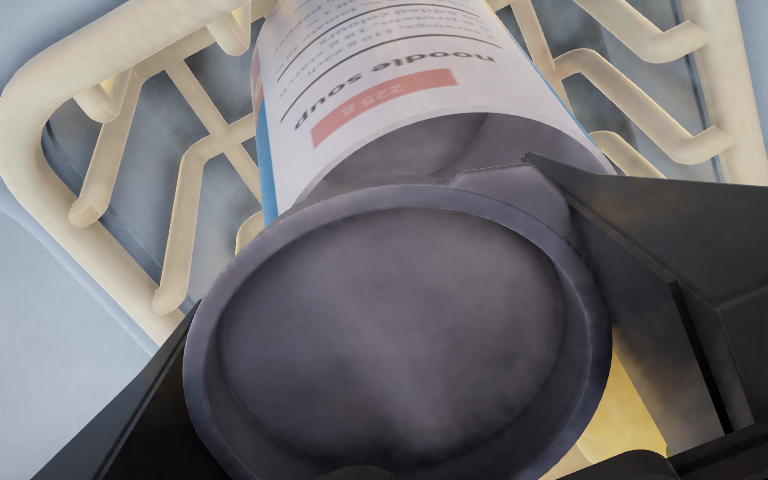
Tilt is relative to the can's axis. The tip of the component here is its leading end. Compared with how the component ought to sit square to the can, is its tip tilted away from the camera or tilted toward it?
Away from the camera
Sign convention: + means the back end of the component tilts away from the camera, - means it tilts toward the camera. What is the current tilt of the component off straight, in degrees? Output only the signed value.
-7
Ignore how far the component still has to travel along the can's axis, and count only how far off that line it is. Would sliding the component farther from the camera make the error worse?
Yes
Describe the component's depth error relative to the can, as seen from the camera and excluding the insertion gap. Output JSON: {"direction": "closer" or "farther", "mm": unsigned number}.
{"direction": "farther", "mm": 4}
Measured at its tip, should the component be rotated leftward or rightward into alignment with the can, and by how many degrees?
Leftward, 2°
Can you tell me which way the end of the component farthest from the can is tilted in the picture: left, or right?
Left
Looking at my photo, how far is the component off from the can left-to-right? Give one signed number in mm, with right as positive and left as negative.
-13 mm
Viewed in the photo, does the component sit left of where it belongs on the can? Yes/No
Yes
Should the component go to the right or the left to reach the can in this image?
The right
